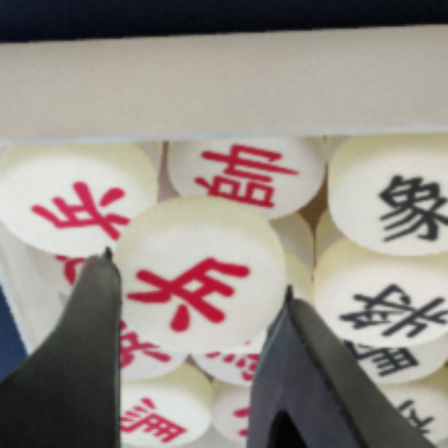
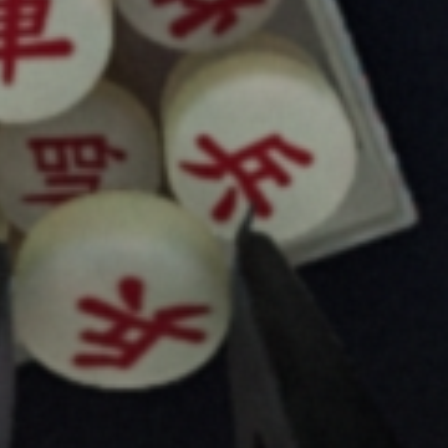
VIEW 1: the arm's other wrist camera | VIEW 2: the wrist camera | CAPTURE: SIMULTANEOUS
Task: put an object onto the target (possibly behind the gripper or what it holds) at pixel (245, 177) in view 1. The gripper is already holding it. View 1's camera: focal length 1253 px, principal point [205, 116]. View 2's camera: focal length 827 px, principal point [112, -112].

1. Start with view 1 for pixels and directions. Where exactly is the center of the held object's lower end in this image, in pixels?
[198, 255]
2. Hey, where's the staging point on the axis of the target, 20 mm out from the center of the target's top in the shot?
[240, 275]
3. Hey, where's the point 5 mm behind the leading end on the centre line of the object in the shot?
[198, 277]
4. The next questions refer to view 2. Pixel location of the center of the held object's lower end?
[121, 260]
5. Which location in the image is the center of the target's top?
[74, 177]
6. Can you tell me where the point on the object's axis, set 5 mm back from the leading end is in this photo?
[121, 294]
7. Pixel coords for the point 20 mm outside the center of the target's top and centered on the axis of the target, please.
[65, 266]
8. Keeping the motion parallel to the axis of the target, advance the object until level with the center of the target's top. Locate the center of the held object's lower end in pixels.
[121, 179]
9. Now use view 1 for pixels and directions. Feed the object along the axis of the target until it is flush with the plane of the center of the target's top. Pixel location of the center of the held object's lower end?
[205, 166]
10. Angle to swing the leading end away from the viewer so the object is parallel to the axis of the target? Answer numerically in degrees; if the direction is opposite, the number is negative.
-11.4
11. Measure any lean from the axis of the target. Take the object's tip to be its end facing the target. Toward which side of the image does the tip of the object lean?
Left
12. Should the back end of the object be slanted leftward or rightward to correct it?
It should be slanted leftward.
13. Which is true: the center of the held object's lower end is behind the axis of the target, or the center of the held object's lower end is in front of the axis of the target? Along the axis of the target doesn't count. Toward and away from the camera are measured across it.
in front
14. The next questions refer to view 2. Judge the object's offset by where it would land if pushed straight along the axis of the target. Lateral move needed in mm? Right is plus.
-7 mm
